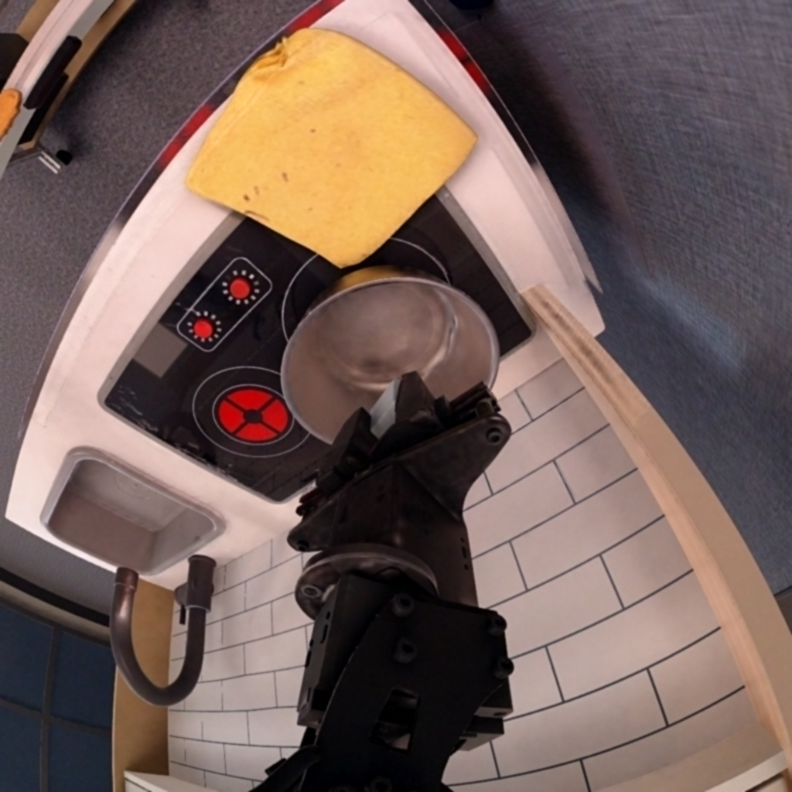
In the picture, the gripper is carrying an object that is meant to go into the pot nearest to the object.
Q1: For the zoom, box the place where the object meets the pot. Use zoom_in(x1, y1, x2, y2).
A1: zoom_in(150, 120, 560, 530)
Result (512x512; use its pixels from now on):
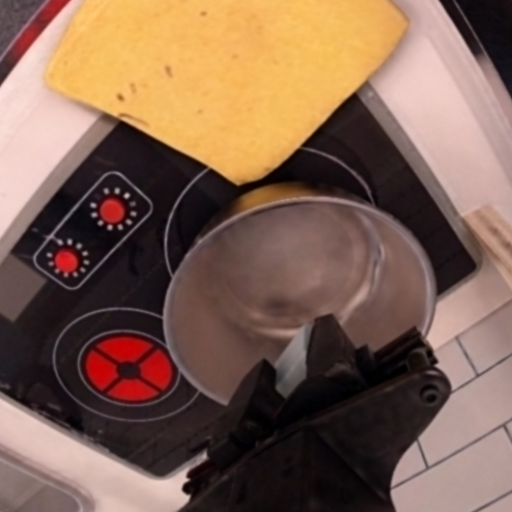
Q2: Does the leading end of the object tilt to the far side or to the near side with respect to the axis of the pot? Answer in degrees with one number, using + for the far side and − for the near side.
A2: 15
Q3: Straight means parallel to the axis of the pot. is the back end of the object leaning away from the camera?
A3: no
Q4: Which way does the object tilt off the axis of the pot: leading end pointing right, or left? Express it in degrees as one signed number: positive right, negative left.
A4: 7
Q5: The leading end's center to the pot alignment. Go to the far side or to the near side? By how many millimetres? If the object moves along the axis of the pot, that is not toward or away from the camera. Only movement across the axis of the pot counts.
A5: 9.8 mm to the near side
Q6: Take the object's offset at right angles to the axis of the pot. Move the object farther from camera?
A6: No
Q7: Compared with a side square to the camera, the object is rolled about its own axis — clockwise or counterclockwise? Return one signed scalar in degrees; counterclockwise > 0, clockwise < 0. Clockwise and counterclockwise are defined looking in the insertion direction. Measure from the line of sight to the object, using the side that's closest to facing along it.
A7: -35
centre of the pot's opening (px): x=304, y=325
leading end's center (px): x=313, y=356
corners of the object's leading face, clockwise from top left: x=305, y=320, x=353, y=350, x=321, y=389, x=274, y=362
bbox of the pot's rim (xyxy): [171, 204, 430, 412]
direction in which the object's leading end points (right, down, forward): [0.01, -0.48, 0.88]
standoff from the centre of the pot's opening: 9.7 mm
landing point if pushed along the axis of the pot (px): x=310, y=341
